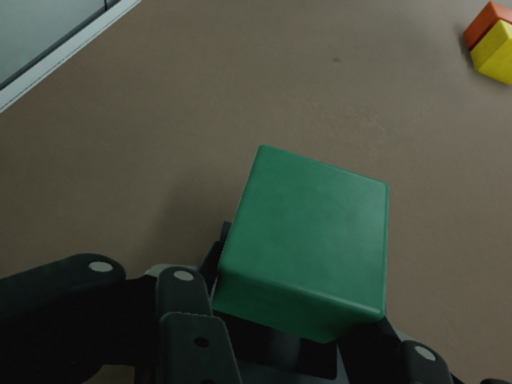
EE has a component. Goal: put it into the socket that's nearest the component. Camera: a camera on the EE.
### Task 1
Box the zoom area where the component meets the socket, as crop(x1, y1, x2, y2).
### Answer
crop(100, 84, 400, 384)
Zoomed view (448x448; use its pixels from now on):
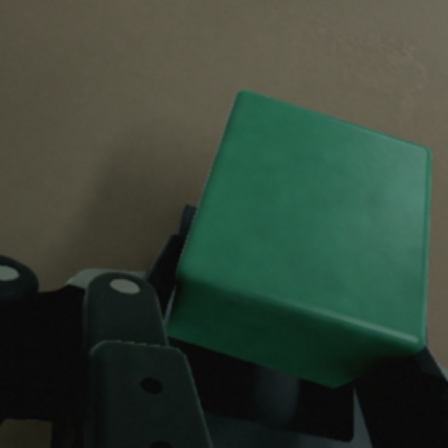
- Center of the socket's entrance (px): [277, 332]
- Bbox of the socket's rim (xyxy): [178, 237, 354, 443]
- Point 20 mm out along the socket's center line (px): [302, 312]
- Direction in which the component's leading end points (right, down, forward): [-0.17, 0.53, 0.83]
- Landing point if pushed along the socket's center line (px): [257, 290]
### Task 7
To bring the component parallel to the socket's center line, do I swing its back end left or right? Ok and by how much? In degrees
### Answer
Right, 6°
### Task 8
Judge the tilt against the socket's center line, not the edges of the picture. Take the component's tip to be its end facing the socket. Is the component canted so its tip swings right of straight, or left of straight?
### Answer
Right
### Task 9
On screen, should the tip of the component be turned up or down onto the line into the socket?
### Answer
down
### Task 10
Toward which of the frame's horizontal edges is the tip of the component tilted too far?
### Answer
Toward the top edge
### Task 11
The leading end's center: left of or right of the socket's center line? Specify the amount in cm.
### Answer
Left, 0.59 cm
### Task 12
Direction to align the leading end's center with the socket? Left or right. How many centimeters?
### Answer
Right, 0.59 cm
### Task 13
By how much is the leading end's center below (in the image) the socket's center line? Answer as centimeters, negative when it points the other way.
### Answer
-1.27
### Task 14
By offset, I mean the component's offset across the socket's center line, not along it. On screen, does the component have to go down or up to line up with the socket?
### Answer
Down
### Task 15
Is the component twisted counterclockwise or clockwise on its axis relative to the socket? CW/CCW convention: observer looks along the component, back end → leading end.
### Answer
Clockwise
